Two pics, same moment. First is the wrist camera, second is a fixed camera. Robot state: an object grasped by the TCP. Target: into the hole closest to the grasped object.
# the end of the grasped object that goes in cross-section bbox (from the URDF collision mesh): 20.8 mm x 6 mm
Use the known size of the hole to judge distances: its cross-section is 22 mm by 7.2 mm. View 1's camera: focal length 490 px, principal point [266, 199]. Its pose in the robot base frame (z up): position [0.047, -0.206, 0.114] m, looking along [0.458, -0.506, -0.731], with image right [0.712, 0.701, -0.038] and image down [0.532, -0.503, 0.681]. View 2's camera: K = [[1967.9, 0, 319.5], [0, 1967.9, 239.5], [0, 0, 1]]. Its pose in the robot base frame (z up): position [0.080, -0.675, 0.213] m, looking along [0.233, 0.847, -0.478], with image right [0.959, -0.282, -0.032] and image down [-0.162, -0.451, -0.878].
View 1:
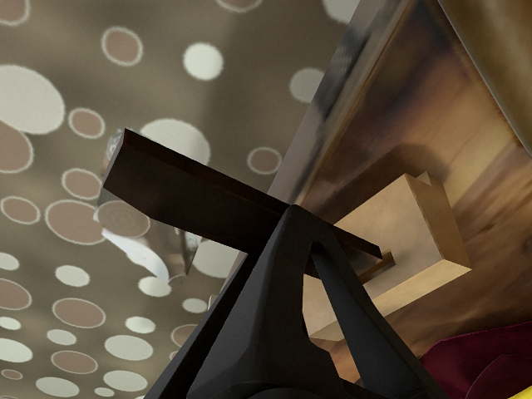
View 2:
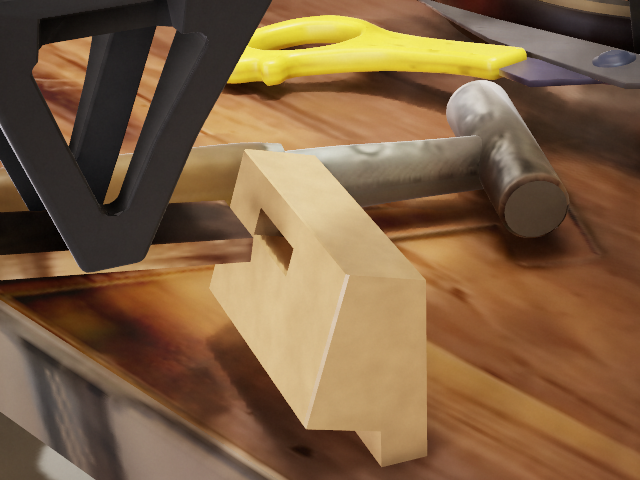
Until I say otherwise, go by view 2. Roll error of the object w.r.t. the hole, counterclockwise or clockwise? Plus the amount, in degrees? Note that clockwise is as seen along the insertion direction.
Counterclockwise, 1°
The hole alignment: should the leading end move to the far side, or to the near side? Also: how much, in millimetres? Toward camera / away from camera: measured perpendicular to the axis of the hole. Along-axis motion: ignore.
Near side, 0.8 mm
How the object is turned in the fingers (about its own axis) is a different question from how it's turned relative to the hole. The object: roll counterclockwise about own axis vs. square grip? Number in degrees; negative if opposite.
+1
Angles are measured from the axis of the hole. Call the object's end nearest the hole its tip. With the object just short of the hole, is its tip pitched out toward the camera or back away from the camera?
Out toward the camera
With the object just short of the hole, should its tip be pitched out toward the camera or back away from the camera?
Back away from the camera
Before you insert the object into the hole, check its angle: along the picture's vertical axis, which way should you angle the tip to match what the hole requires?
Down
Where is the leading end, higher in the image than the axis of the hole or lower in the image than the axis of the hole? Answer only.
Higher
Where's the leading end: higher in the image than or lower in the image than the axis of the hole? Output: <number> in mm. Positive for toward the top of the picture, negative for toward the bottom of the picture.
+1.9
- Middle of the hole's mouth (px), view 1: [370, 270]
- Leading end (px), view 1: [360, 267]
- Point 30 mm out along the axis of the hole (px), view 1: [316, 254]
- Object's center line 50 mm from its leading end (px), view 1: [252, 222]
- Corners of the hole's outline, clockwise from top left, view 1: [346, 275], [389, 247], [396, 264], [351, 291]
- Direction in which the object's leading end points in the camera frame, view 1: [0.78, 0.35, 0.52]
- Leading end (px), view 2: [238, 230]
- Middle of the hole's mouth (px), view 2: [273, 241]
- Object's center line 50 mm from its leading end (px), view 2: [26, 243]
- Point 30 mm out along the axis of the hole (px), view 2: [152, 232]
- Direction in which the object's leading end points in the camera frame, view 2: [0.92, -0.06, 0.40]
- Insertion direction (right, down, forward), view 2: [0.90, 0.07, 0.43]
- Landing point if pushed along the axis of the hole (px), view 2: [272, 233]
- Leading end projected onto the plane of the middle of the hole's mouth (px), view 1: [374, 271]
